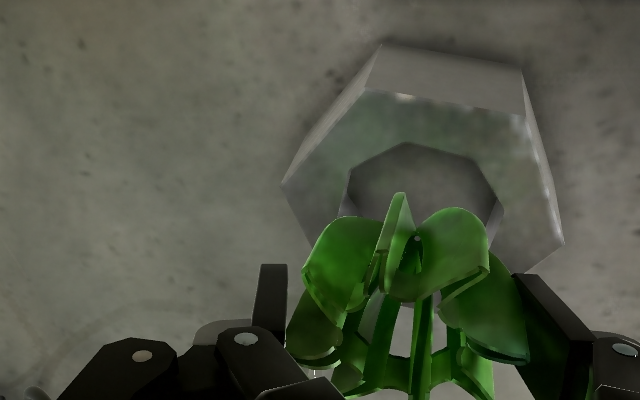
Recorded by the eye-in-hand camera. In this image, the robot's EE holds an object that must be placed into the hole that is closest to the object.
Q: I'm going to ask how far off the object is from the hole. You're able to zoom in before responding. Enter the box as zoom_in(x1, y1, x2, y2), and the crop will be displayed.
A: zoom_in(280, 40, 640, 400)
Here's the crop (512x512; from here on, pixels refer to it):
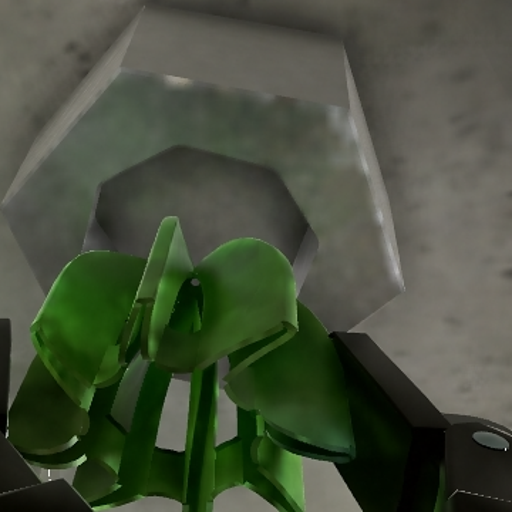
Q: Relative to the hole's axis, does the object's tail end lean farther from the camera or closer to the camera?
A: closer
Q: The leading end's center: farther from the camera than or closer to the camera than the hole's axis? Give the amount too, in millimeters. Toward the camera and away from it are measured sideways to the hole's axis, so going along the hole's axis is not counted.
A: farther, 2.5 mm
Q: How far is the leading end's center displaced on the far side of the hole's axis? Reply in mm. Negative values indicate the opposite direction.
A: 2.5
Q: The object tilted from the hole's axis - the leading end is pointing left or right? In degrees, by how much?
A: right, 0.5°
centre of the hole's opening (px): [195, 250]
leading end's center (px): [195, 282]
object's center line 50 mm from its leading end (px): [167, 446]
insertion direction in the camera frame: [0.22, -0.54, 0.82]
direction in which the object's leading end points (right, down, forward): [0.23, -0.50, 0.84]
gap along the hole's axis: 8.6 mm
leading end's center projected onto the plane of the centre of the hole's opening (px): [198, 259]
